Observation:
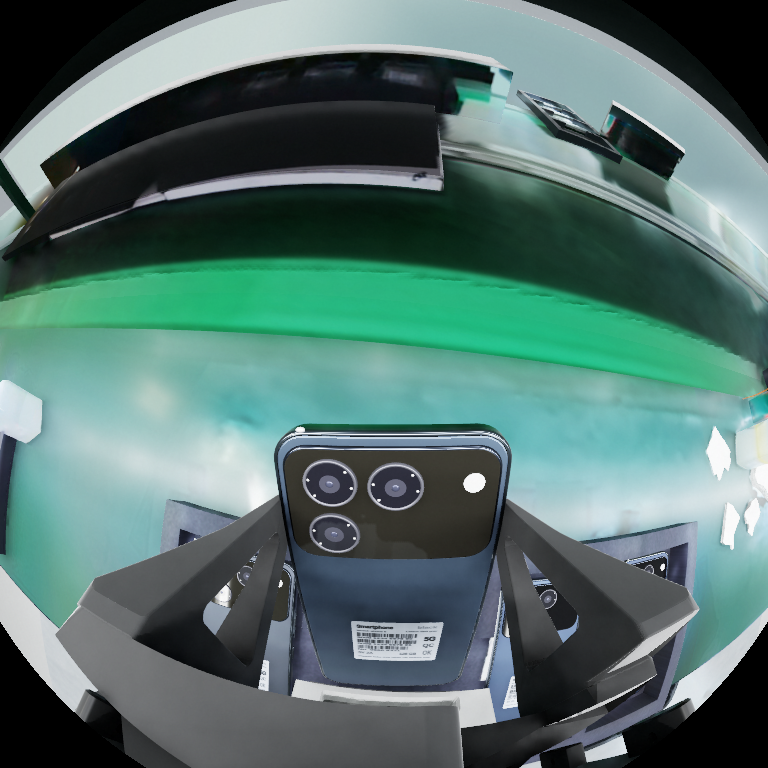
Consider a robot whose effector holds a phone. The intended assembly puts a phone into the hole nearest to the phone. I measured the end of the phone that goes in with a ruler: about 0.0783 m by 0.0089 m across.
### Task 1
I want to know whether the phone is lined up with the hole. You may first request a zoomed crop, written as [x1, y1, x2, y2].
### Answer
[200, 328, 640, 768]
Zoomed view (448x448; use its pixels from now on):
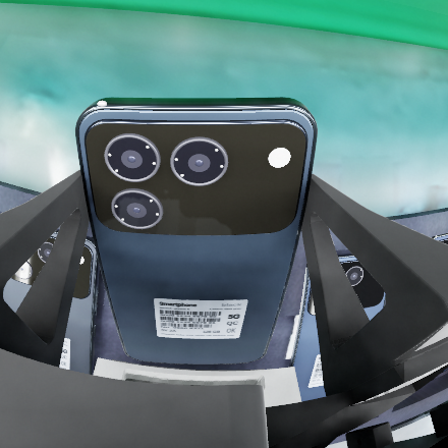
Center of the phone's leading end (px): [195, 359]
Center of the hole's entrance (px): [194, 383]
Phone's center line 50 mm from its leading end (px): [195, 318]
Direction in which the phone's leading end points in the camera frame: [0.02, 0.99, 0.17]
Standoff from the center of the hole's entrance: 7 mm
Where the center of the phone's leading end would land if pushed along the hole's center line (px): [194, 363]

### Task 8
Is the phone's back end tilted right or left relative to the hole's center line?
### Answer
Left

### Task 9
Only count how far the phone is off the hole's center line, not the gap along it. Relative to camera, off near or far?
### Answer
Far

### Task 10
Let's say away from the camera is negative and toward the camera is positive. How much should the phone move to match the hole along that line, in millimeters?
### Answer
+14 mm
